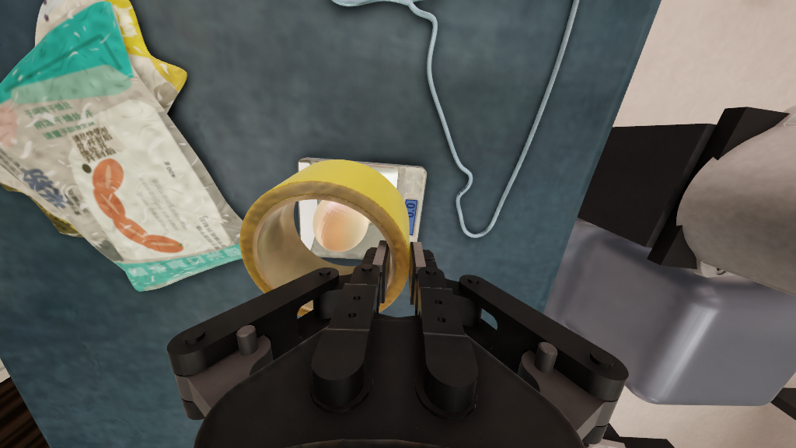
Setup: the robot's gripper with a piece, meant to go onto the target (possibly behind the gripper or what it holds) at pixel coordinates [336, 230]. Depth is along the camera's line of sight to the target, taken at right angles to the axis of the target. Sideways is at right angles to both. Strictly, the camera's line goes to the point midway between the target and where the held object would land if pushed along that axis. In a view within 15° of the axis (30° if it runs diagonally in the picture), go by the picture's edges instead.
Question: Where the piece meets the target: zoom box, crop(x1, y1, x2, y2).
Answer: crop(230, 100, 420, 290)
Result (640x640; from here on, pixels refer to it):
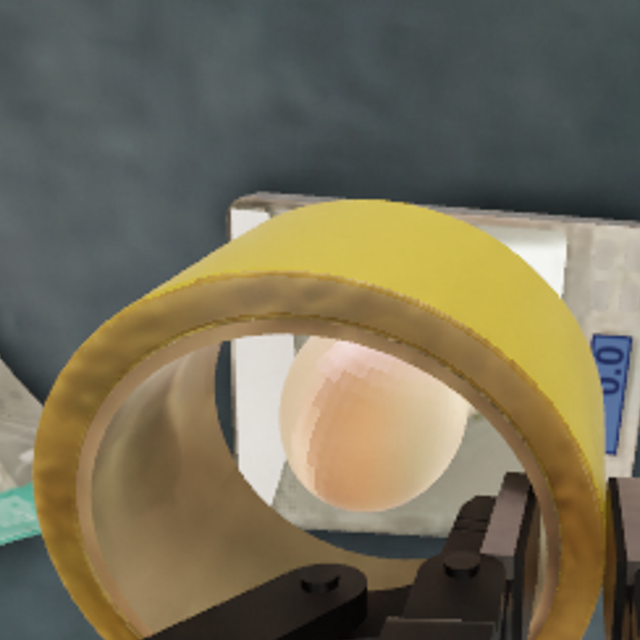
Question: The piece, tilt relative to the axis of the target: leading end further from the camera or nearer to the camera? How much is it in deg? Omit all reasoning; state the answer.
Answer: 7 degrees nearer
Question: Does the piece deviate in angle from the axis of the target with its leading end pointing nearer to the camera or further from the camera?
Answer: nearer
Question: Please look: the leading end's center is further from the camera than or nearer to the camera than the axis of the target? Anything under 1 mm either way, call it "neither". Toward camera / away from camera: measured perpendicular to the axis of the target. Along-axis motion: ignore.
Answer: nearer
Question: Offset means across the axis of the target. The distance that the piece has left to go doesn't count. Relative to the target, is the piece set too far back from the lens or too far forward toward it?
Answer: Too far forward toward the lens, 12 mm.
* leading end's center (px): x=387, y=418
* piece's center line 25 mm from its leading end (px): x=359, y=471
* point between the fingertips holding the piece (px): x=572, y=537
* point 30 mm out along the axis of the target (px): x=329, y=489
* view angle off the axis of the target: 24 degrees
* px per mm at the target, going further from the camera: 3.7
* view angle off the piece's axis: 30 degrees
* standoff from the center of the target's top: 8 mm
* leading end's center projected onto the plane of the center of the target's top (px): x=393, y=406
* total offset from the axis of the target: 12 mm
